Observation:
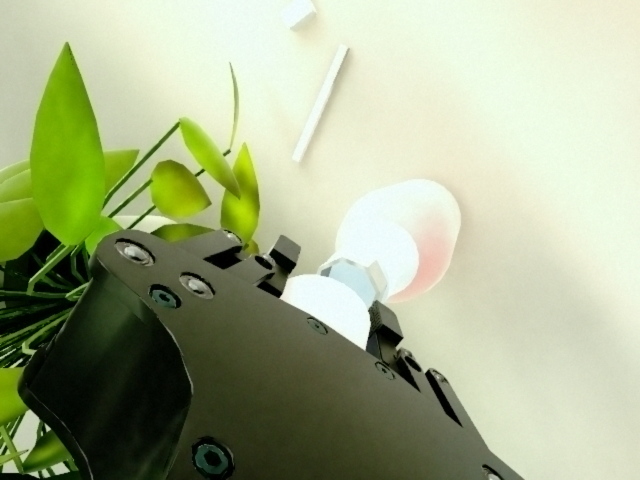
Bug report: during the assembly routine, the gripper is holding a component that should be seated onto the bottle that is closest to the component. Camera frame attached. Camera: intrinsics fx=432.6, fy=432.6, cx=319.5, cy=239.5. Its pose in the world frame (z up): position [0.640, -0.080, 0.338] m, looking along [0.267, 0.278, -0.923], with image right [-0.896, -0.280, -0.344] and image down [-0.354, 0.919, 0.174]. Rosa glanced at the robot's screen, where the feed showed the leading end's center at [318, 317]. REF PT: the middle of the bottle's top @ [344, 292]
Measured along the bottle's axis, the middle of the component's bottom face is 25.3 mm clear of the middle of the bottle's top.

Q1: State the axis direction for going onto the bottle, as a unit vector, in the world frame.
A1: [0.00, 0.00, -1.00]
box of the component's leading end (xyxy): [269, 274, 370, 355]

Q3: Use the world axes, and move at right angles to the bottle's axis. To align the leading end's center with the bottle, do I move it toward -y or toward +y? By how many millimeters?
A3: 0.0 mm

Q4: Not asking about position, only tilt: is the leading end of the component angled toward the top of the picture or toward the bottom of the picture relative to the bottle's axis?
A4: up

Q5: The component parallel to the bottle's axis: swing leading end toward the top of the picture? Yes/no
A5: no
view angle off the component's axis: 44°

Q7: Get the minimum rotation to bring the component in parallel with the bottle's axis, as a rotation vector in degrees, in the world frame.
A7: [18, 11, 0]

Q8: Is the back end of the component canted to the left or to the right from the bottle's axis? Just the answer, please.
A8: right

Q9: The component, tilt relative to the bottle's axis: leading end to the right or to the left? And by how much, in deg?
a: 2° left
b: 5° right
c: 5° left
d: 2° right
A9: c
